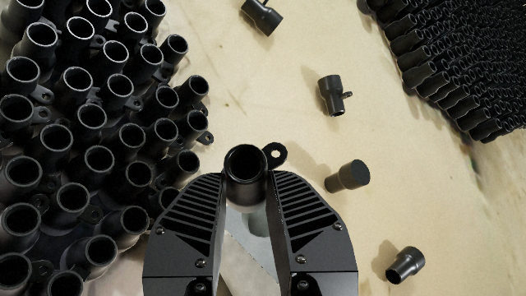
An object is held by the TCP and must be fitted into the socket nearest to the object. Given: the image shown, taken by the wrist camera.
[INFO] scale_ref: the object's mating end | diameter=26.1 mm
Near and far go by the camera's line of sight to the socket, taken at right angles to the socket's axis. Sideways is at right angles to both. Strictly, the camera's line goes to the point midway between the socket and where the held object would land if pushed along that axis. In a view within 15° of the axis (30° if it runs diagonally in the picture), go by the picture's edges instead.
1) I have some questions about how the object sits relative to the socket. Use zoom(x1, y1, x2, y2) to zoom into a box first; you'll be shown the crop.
zoom(170, 140, 300, 270)
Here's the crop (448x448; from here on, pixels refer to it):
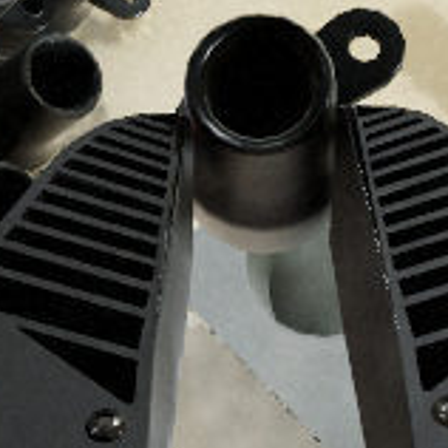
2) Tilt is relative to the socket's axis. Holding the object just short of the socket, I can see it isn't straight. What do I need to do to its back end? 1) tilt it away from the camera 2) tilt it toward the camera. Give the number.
1
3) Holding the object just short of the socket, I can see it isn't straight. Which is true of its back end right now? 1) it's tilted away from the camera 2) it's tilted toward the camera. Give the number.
2
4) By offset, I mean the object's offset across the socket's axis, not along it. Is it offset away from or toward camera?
Away
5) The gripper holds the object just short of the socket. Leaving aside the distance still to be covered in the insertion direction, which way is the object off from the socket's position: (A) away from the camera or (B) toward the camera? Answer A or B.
A
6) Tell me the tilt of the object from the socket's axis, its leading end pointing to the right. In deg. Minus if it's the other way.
-6
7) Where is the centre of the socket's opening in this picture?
[324, 256]
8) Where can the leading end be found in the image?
[266, 165]
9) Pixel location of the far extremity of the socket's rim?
[285, 190]
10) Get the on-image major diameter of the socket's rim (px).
162 px
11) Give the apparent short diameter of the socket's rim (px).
154 px
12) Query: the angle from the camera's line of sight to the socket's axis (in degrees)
16°
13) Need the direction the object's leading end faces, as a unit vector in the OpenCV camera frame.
[-0.01, 0.34, 0.94]
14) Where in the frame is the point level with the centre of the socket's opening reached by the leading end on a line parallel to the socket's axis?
[307, 233]
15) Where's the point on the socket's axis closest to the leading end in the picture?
[286, 191]
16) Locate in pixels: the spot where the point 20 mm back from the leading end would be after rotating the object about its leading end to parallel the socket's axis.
[240, 121]
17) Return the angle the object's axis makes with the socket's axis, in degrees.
10°
